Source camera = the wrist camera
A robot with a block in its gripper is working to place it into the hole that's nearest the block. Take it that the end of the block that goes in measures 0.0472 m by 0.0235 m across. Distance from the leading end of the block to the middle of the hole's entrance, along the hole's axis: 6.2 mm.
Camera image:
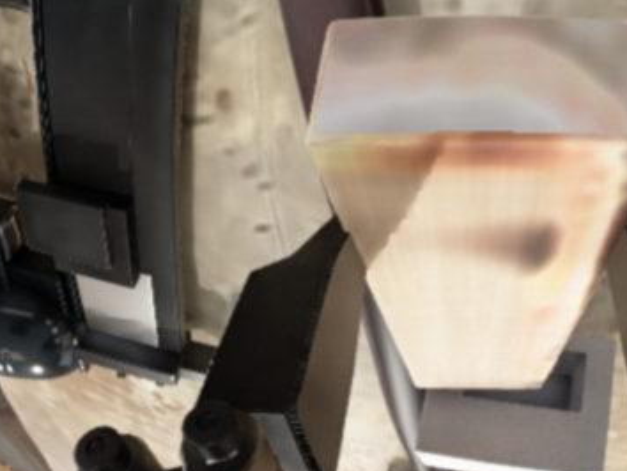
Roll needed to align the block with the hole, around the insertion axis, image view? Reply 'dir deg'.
cw 9

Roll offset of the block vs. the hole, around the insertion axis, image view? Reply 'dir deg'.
ccw 9
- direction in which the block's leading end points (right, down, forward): [0.06, 0.39, 0.92]

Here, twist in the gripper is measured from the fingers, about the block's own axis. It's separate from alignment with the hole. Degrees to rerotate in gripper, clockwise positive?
-2°

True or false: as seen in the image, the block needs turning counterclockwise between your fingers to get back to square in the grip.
True
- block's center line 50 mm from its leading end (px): (480,318)
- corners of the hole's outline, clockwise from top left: (468,336), (587,353), (581,412), (458,395)

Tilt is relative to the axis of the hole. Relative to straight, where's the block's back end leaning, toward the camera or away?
It's leaning toward the camera.

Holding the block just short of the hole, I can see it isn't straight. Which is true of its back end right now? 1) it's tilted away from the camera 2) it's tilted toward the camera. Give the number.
2
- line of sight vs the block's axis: 14°
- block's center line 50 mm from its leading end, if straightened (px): (480,313)
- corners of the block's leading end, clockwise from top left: (417,328), (539,329), (540,389), (415,388)

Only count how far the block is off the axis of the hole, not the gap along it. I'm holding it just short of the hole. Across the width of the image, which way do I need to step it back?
To the right.

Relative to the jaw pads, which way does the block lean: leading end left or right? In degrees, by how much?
left, 1°
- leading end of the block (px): (478,358)
